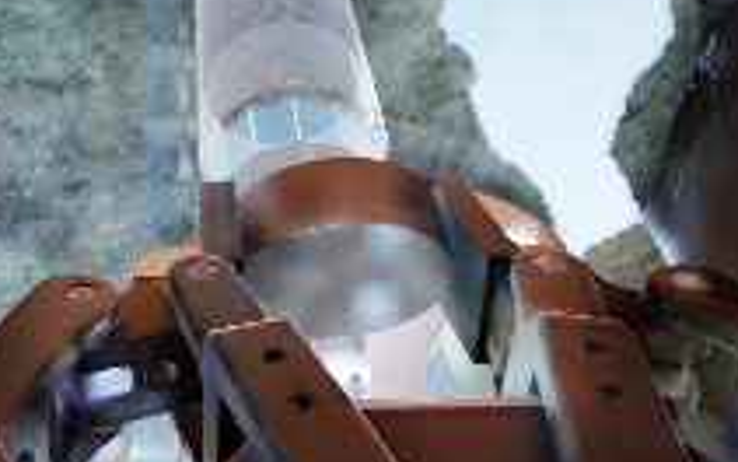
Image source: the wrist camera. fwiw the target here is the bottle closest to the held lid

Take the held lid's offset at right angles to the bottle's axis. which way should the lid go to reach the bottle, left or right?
left

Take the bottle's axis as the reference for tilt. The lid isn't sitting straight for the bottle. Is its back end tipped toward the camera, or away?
Away

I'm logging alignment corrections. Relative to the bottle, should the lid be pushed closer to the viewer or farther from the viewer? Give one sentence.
It should be pushed farther from the viewer.

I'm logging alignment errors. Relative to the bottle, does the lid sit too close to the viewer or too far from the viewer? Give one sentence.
It sits too close to the viewer.
